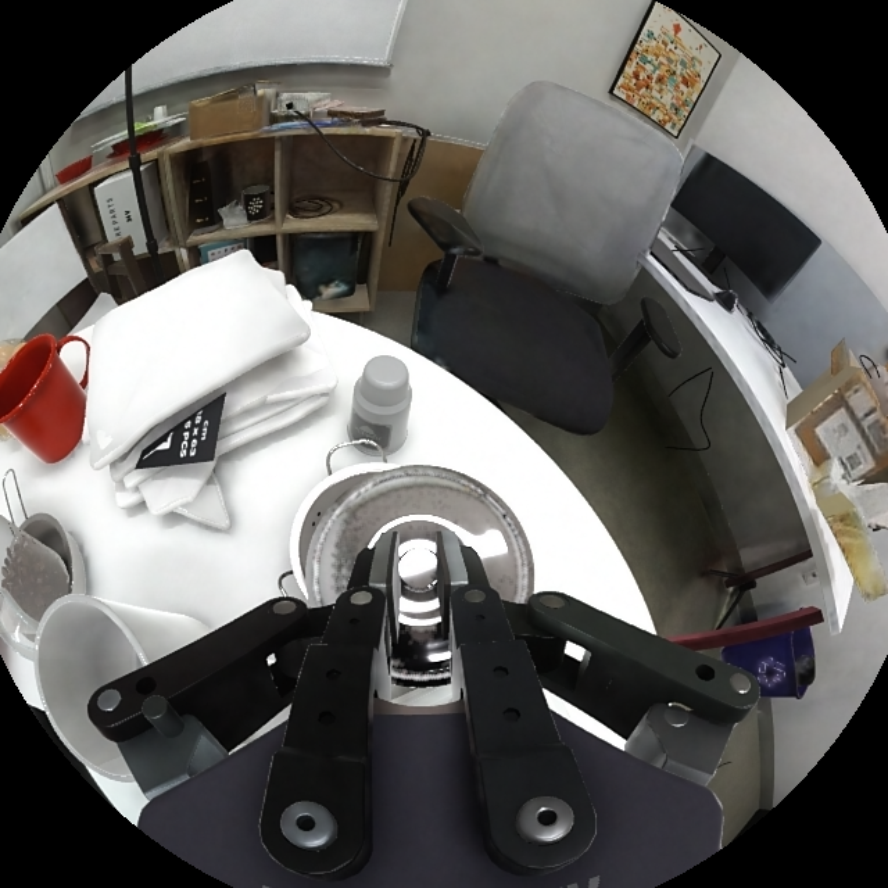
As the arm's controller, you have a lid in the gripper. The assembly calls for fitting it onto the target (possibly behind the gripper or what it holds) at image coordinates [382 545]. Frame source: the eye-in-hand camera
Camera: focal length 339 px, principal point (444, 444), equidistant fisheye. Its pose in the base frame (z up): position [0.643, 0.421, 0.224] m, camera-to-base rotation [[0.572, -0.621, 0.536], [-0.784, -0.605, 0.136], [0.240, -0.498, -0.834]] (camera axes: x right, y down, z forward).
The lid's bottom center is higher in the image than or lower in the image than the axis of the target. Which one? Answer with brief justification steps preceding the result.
Bottom at (419, 573), target at (382, 545)
Gap along the axis ≈ 41.8 mm
Pushed straight on, it lands at (406, 584)
Its miss has a component of 37.6 px down in the image
Scale that way ≈ 1.81 px/mm
Offset = 37.6 / 1.81 = 20.8 mm
Answer: lower
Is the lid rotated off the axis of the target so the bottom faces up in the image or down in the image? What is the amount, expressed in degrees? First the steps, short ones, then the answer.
Bottom at (419, 573)
10 mm back along its center line: (419, 571)
If it were straight, that would be at (424, 569)
The difference has a component of 1.7 px down in the image
At about 2.52 px/mm, that's 1.7 / 2.52 = 0.7 mm
Its rear end leans asin(0.7 / 10) = 4° that way, so its bottom points up in the image
Answer: up, 4°
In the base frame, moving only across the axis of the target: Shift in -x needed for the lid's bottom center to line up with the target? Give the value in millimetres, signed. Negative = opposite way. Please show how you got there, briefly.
Move right ≈ -13.7 mm, along [0.59, -0.81, 0.00]
Move down in the image ≈ -20.7 mm, along [-0.81, -0.59, 0.00]
x: -13.7 × 0.59 + -20.7 × -0.81 = 8.7 mm
Answer: -8.7
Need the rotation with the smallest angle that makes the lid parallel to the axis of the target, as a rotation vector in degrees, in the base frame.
[6, 9, 0]
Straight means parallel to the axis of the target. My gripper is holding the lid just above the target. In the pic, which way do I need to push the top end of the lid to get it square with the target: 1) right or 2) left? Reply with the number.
1
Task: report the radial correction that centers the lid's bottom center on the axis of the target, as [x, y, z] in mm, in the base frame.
[8.7, 23.2, 0.0]
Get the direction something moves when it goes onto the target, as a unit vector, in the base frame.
[0.00, 0.00, -1.00]
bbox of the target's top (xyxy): [290, 463, 471, 638]
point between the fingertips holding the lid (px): (419, 552)
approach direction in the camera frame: [-0.24, 0.50, 0.83]
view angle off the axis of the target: 14°
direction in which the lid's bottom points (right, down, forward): [-0.06, 0.45, 0.89]
